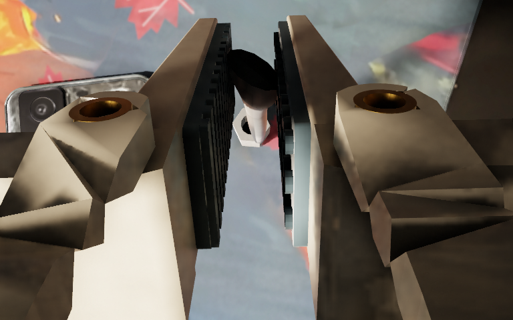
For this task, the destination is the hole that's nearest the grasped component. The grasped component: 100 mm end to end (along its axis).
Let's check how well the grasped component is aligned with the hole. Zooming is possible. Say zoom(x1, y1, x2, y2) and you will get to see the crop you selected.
zoom(210, 90, 310, 190)
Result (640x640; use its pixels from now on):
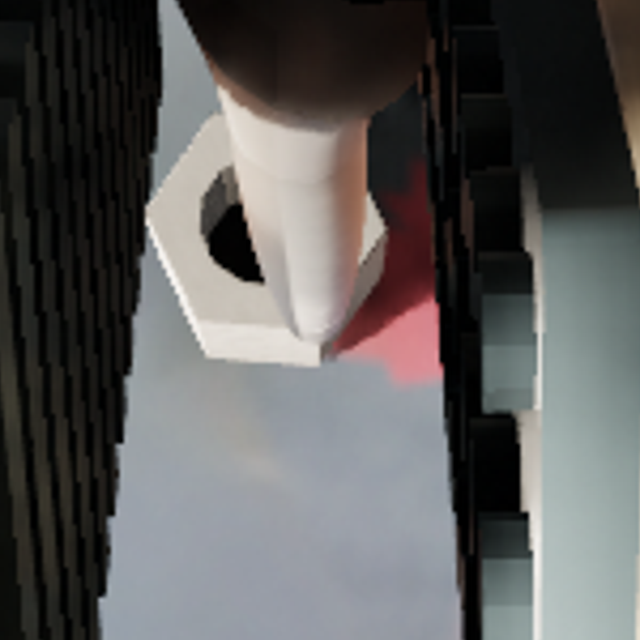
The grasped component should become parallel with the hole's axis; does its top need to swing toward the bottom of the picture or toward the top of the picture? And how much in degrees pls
0 degrees
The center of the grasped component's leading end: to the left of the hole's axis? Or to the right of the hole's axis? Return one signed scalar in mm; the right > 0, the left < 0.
3
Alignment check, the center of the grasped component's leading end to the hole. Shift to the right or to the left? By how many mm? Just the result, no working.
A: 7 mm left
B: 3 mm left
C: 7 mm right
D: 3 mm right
B
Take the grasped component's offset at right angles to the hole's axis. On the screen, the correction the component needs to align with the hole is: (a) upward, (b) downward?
(a) upward
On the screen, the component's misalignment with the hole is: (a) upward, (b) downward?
(b) downward
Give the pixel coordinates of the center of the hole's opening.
(265,219)
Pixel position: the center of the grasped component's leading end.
(313,316)
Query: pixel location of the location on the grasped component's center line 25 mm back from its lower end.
(308,256)
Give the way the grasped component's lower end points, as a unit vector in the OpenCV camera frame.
[0.02, 0.09, 1.00]
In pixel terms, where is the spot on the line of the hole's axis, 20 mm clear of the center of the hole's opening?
(259,166)
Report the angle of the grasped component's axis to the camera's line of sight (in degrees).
8 degrees
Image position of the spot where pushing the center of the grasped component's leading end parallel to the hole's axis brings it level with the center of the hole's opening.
(314,351)
